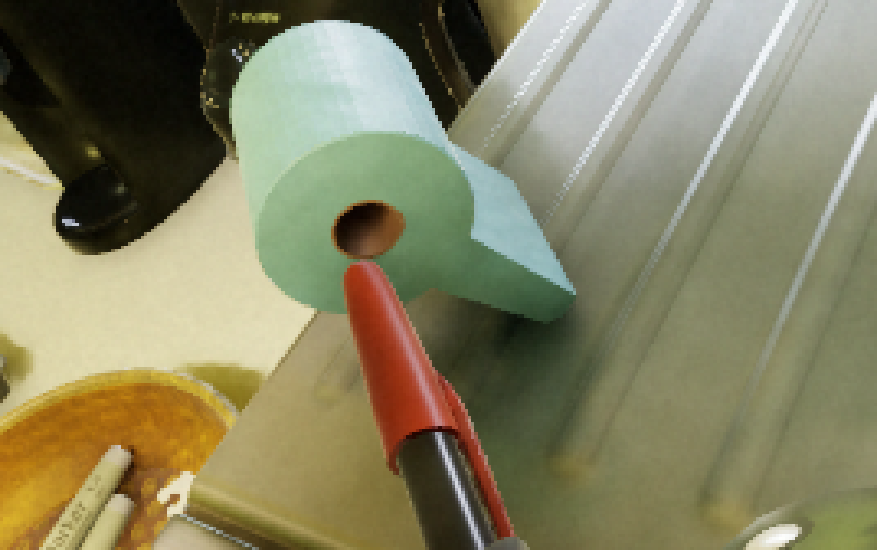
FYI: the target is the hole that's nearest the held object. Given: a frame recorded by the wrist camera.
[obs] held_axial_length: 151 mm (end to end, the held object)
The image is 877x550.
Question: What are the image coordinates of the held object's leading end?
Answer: [361, 274]
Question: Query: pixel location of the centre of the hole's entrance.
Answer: [368, 229]
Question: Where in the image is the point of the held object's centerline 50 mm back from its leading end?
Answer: [455, 532]
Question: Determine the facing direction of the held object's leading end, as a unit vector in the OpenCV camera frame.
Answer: [-0.29, -0.65, 0.70]
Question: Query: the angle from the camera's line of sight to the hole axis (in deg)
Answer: 37.6 deg
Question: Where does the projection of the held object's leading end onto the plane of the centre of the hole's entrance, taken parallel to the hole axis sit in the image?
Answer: [347, 228]
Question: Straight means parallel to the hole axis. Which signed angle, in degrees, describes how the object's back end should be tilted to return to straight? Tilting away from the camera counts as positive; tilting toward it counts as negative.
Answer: -4.4°
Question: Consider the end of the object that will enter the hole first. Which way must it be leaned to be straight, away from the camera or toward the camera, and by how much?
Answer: Away from the camera, 4.4°
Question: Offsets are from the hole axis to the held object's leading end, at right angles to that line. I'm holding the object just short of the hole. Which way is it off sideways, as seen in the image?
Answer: Left.
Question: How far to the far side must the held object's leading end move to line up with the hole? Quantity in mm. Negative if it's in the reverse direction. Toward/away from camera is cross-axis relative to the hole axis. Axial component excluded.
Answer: 2
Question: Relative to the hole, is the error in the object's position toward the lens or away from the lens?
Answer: Toward the lens
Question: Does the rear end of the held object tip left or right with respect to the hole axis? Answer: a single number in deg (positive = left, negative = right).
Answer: -1.8
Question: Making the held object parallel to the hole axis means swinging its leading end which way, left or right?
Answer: Right
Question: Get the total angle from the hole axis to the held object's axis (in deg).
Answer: 4.8 deg
